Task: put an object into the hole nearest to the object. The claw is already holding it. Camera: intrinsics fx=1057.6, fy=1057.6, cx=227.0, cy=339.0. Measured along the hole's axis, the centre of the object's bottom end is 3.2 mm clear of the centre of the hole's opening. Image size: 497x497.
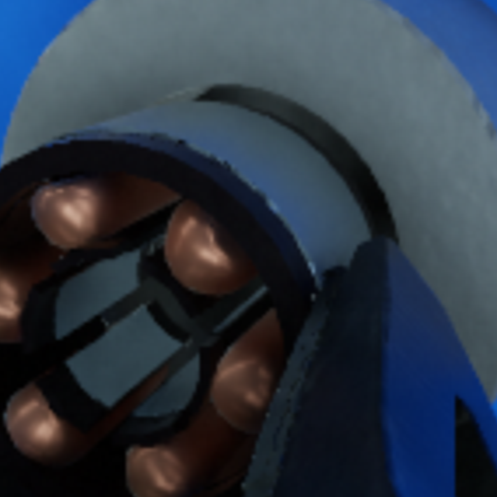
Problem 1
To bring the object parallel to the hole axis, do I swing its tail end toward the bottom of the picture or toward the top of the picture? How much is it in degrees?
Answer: Down, 1°
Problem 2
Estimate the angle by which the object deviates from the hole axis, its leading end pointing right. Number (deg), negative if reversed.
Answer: -4
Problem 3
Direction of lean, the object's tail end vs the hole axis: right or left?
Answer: Right
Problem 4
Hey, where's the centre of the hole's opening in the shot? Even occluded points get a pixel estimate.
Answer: (232, 262)
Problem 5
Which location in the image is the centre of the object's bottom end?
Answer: (217, 272)
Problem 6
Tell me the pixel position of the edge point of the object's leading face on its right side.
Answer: (384, 291)
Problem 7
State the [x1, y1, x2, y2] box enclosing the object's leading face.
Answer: [67, 100, 383, 427]
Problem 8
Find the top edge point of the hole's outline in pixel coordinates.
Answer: (232, 84)
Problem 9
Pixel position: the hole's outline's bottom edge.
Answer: (232, 419)
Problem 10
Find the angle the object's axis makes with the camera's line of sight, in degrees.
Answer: 27°
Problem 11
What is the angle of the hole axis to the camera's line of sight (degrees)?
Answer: 30°
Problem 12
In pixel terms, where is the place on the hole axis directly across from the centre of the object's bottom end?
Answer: (219, 270)
